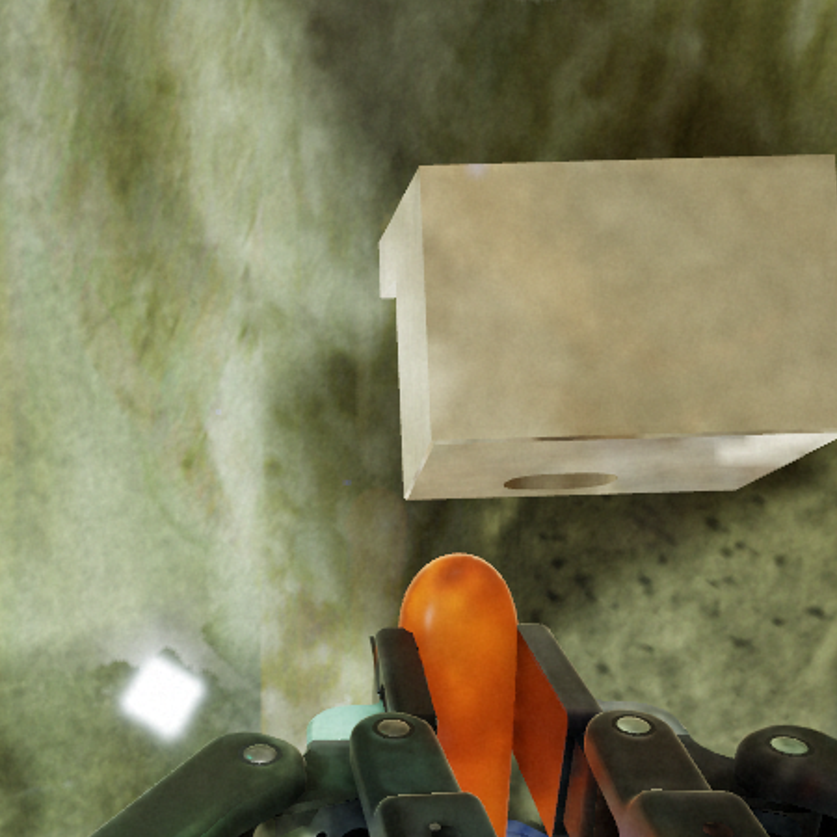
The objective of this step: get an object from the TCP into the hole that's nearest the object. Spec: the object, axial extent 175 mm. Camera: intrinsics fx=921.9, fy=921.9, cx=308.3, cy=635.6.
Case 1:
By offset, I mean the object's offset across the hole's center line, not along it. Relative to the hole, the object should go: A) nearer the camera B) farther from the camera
B

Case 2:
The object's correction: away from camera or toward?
Away from the camera.

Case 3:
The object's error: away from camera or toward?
Toward the camera.

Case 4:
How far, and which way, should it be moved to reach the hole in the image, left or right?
19.7 mm right

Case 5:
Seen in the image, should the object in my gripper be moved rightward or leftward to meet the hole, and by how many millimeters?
Rightward, 19.7 mm

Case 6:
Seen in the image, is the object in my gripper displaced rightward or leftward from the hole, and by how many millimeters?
Leftward, 19.7 mm

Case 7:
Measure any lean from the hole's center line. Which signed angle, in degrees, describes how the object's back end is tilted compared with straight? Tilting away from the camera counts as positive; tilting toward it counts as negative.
+5.1°
